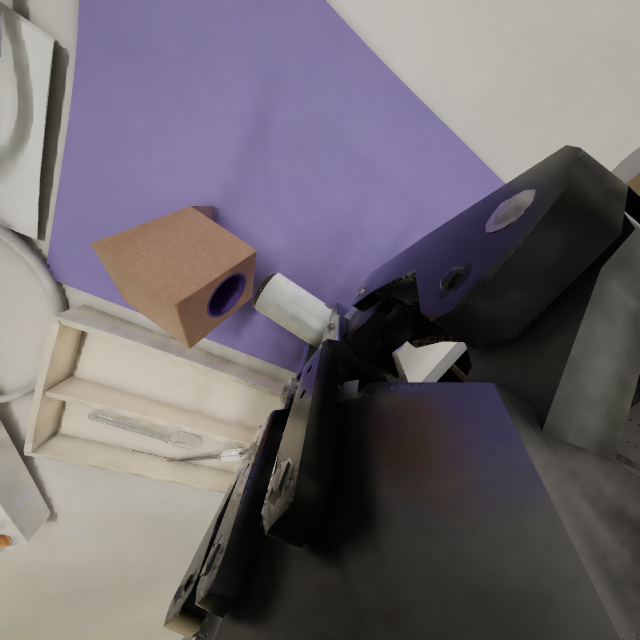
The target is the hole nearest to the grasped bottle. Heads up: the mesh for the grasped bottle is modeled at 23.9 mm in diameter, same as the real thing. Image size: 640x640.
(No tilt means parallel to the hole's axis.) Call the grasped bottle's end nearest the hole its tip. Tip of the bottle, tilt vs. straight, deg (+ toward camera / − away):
8.1°
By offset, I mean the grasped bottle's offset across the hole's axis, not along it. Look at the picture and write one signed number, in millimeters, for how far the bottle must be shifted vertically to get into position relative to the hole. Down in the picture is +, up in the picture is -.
+15 mm
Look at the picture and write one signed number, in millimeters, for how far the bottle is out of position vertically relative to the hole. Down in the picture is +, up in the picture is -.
-15 mm
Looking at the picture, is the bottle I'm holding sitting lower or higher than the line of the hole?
higher
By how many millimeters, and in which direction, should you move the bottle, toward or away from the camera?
4 mm away from the camera
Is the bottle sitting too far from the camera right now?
No
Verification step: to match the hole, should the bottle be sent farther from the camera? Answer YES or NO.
YES
